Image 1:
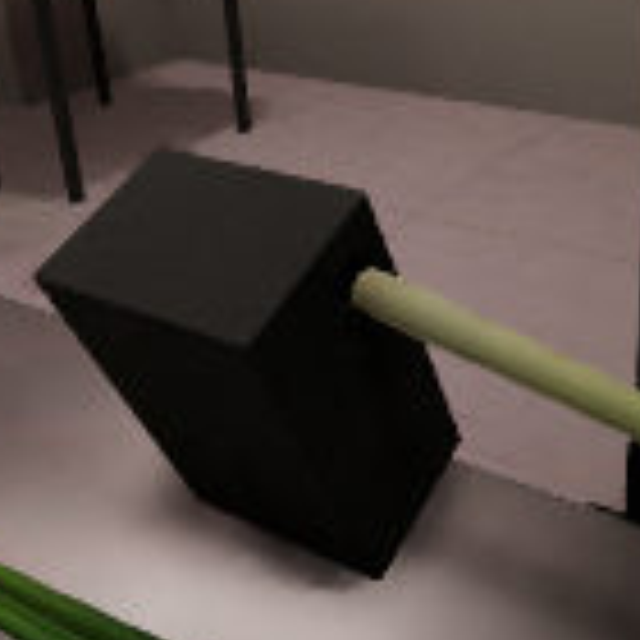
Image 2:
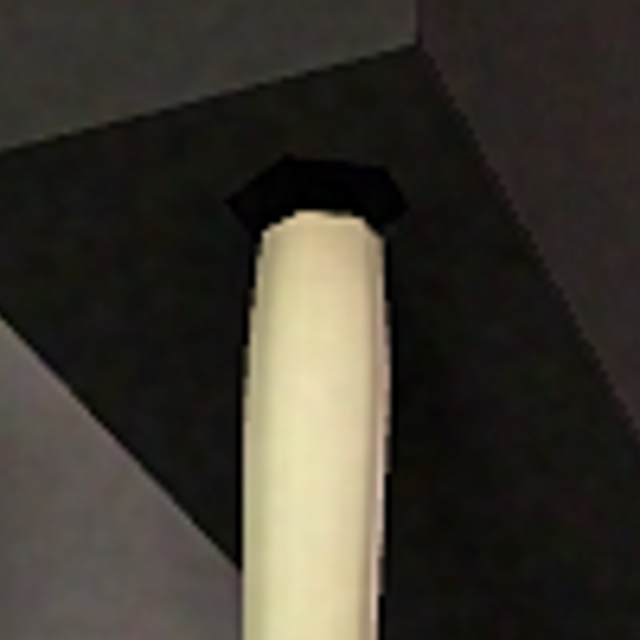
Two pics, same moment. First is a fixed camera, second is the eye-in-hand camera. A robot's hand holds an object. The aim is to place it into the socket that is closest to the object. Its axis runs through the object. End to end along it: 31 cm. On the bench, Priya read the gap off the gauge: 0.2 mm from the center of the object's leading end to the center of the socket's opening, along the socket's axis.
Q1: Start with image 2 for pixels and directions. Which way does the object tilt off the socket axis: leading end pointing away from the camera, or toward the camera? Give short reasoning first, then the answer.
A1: Leading end at (322, 214)
10 mm back along its center line: (317, 402)
If it were straight, that would be at (316, 385)
The difference has a component of 20.1 px away from the camera
At about 10.98 px/mm, that's 20.1 / 10.98 = 1.8 mm
Its tail end leans asin(1.8 / 10) = 10° that way, so its leading end points toward the camera
Final answer: Toward

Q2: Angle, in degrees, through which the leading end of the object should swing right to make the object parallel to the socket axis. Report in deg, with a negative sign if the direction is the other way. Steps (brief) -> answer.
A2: Leading end at (322, 214)
10 mm back along its center line: (317, 402)
If it were straight, that would be at (316, 385)
The difference has a component of 1.7 px right
At about 20.26 px/mm, that's 1.7 / 20.26 = 0.1 mm
Its tail end leans asin(0.1 / 10) = 1° that way, so its leading end points left
Final answer: 1
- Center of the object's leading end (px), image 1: (356, 283)
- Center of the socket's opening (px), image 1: (354, 283)
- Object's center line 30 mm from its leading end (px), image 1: (539, 369)
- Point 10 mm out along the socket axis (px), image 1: (412, 298)
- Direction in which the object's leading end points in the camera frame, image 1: [-0.84, -0.34, 0.42]
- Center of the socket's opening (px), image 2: (321, 210)
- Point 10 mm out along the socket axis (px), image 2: (315, 381)
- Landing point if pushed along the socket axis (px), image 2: (322, 210)
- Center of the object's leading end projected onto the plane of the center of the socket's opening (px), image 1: (354, 282)

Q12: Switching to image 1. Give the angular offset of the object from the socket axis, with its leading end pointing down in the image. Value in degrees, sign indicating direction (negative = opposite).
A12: -9

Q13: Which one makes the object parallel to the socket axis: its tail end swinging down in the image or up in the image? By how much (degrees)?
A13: Up, 9 deg
